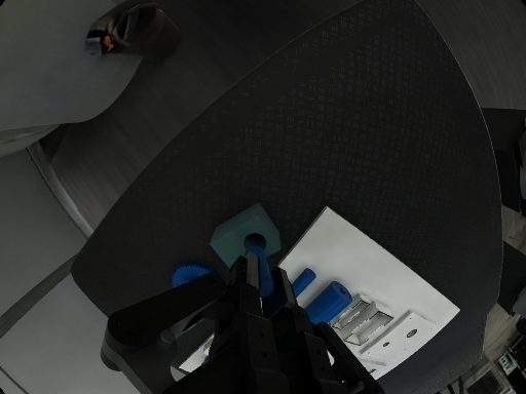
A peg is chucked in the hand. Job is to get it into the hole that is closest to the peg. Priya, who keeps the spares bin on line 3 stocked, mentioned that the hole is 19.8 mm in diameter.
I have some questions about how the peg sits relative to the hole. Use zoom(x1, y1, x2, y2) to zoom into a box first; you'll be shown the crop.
zoom(210, 210, 320, 320)
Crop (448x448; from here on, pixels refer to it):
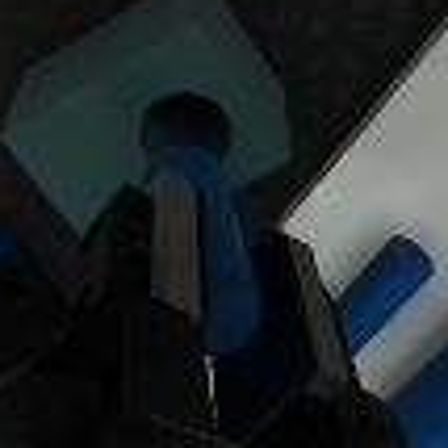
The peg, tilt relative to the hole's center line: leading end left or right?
left
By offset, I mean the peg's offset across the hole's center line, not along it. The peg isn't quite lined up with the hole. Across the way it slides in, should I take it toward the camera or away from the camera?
toward
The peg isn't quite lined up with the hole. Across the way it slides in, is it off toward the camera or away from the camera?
away
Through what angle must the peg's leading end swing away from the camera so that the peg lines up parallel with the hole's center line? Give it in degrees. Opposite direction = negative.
-7.1
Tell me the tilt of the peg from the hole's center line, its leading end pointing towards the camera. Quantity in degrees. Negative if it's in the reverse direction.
-7.1
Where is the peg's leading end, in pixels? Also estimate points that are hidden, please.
(182, 180)
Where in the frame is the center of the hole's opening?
(185, 134)
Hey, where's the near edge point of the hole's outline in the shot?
(188, 92)
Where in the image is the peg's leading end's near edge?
(185, 143)
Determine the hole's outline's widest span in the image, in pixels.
94
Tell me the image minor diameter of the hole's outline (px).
81
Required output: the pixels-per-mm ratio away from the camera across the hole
4.1
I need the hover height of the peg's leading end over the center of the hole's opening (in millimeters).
11.8
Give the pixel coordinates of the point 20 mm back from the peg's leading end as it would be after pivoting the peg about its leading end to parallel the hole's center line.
(178, 238)
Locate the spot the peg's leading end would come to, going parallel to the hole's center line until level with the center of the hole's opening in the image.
(185, 150)
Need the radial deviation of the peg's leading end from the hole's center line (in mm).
4.0
